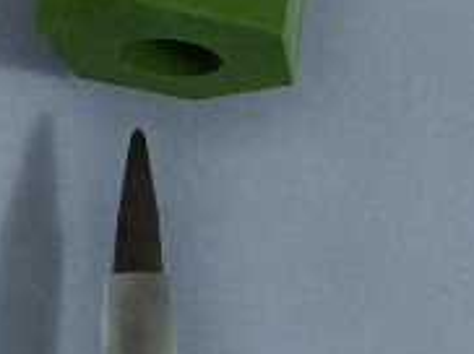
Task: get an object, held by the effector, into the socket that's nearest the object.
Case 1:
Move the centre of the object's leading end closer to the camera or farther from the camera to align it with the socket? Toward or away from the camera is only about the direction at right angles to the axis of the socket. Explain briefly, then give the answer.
Leading end at (137, 126), socket at (169, 58)
Gap along the axis ≈ 4.0 mm
Pushed straight in, it lands at (142, 91)
Its miss has a component of 35.9 px farther from the camera
Scale that way ≈ 3.07 px/mm
Offset = 35.9 / 3.07 = 11.7 mm
Answer: closer

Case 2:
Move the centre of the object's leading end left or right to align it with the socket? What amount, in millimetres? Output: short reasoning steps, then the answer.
Leading end at (137, 126), socket at (169, 58)
Gap along the axis ≈ 4.0 mm
Pushed straight in, it lands at (142, 91)
Its miss has a component of 22.5 px left
Scale that way ≈ 9.53 px/mm
Offset = 22.5 / 9.53 = 2.4 mm
Answer: right, 2.4 mm

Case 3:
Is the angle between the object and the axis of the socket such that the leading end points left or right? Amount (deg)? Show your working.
Leading end at (137, 126)
20 mm back along its center line: (138, 305)
If it were straight, that would be at (114, 304)
The difference has a component of 23.5 px right
At about 9.13 px/mm, that's 23.5 / 9.13 = 2.6 mm
Its rear end leans asin(2.6 / 20) = 7° that way, so its leading end points left
Answer: left, 7°
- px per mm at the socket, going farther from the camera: 3.5
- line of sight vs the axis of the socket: 71°
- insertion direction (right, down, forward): [0.13, -0.99, 0.06]
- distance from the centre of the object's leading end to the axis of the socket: 11.9 mm
